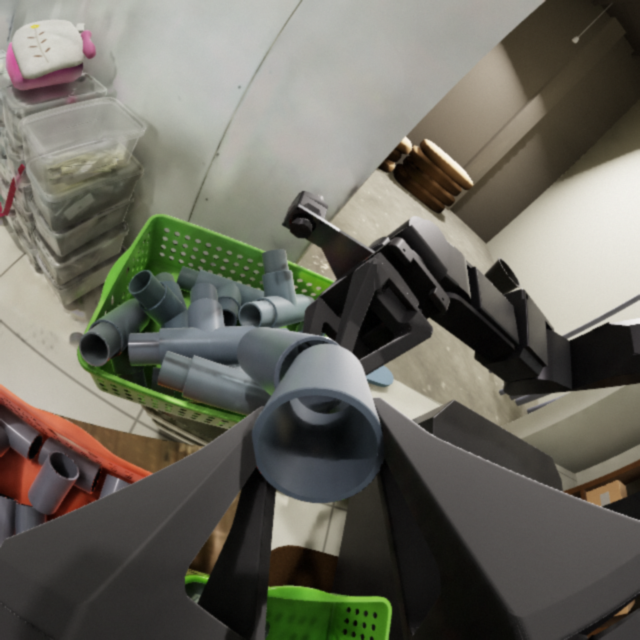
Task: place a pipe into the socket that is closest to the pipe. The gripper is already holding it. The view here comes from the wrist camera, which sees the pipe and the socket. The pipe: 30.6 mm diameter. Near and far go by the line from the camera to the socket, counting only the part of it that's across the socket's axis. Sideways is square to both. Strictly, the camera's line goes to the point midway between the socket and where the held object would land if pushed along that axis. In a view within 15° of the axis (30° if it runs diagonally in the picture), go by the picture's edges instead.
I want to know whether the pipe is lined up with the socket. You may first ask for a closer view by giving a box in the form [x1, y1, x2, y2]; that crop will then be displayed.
[230, 220, 530, 520]
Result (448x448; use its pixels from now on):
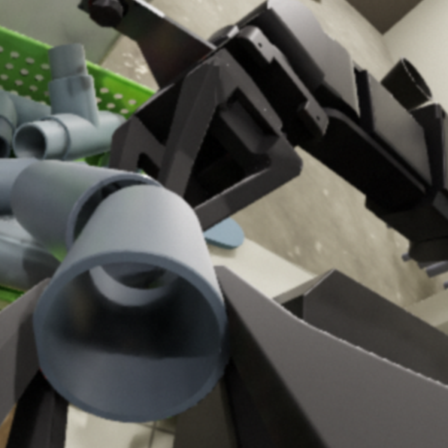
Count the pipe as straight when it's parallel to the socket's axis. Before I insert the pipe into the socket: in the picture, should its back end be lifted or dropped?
Lifted
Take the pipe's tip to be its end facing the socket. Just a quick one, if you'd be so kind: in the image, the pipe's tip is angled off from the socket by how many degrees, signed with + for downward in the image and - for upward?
-15.7°
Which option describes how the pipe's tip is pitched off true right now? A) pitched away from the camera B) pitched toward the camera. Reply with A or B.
A
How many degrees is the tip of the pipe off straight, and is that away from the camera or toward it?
23.6°, away from the camera
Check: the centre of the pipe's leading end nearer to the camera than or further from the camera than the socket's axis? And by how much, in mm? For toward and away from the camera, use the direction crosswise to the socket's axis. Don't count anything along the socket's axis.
3.5 mm nearer
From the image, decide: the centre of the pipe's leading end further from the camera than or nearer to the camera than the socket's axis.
Nearer
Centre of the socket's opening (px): (126, 235)
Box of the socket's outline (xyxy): [74, 181, 173, 287]
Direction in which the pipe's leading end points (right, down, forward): [0.06, -0.09, 0.99]
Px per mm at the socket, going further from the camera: 3.0
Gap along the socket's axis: 18.1 mm
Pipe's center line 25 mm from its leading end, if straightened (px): (194, 264)
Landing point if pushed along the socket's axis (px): (117, 230)
